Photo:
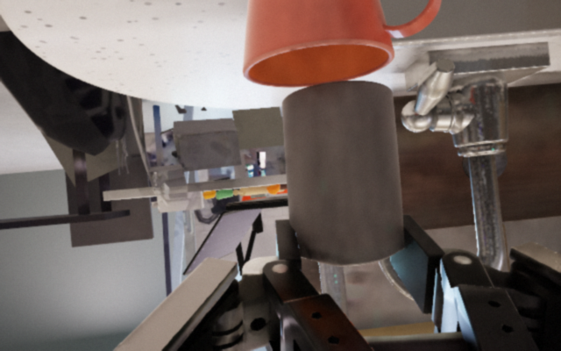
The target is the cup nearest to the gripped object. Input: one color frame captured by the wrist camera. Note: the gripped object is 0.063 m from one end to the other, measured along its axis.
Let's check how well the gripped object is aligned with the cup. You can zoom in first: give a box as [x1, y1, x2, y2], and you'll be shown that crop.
[180, 0, 500, 320]
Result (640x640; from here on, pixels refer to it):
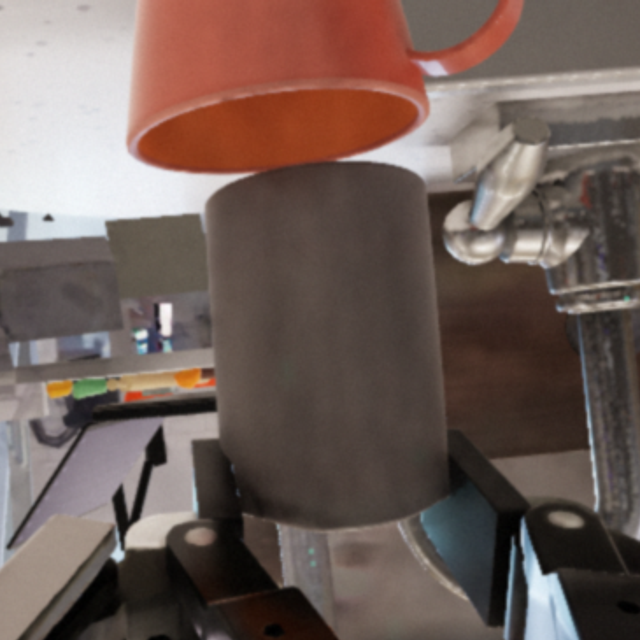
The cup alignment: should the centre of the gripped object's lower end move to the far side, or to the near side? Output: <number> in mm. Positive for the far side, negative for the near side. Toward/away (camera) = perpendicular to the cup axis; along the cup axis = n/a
-3
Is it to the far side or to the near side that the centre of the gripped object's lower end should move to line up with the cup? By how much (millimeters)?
Near side, 3 mm
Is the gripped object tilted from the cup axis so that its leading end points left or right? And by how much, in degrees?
Right, 1.2 degrees
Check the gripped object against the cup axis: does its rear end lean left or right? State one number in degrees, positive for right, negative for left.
-1.2
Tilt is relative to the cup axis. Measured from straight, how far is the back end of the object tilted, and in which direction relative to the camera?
6.1°, toward the camera
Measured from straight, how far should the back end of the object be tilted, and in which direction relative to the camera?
6.1°, away from the camera
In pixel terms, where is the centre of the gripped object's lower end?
x=313, y=197
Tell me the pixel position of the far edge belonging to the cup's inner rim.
x=281, y=169
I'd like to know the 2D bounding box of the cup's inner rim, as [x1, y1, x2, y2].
[138, 90, 417, 172]
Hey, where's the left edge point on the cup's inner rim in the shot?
x=140, y=155
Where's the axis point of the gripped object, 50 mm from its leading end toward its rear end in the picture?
x=333, y=452
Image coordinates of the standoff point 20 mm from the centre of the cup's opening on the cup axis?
x=286, y=239
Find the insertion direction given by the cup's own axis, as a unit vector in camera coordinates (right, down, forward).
[-0.09, -1.00, 0.03]
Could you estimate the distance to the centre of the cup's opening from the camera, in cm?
16.9 cm
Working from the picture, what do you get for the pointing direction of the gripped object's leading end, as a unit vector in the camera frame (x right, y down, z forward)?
[-0.06, -0.99, 0.13]
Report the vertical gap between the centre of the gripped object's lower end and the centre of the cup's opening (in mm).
12 mm
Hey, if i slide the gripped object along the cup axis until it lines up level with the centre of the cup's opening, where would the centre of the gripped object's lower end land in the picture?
x=307, y=138
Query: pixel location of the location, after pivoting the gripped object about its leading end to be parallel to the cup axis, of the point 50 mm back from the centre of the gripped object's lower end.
x=338, y=451
